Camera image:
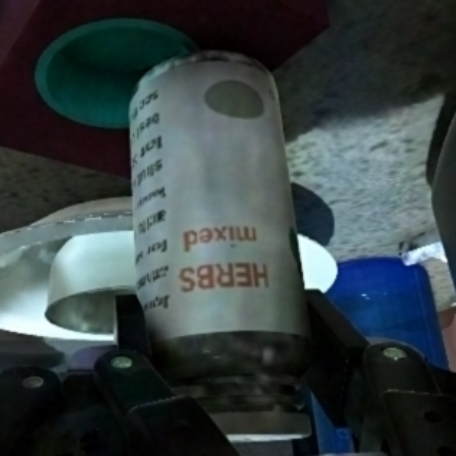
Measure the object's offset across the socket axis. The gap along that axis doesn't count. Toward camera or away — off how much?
7 mm away from the camera.
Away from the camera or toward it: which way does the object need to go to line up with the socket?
toward
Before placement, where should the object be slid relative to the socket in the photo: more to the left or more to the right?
It should be slid more to the left.
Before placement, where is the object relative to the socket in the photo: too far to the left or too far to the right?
It's too far to the right.
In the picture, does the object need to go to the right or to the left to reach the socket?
It needs to go to the left.
